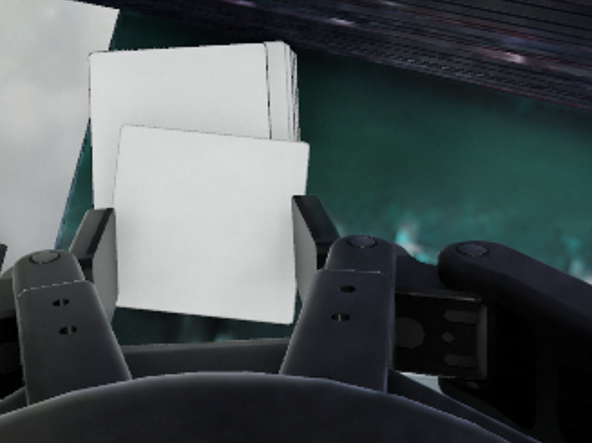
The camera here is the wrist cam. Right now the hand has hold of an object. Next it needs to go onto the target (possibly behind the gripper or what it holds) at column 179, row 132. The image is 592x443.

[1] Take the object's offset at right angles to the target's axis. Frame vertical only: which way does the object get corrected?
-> Toward the top
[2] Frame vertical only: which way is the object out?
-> Toward the bottom
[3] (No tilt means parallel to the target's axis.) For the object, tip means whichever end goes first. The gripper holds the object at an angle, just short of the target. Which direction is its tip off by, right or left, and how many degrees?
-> Left, 7 degrees
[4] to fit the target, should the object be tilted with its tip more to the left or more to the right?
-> right
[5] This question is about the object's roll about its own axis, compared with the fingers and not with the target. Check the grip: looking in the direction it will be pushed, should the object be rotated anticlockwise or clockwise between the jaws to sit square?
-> It should be rotated anticlockwise between the jaws.
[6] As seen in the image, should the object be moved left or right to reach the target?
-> Left
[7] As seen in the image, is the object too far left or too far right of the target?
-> Too far right
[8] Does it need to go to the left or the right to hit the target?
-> left
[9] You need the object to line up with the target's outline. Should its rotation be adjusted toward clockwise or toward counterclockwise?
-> It should be adjusted toward counterclockwise.
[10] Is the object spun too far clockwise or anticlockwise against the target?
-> clockwise
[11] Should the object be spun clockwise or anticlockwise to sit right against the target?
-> anticlockwise
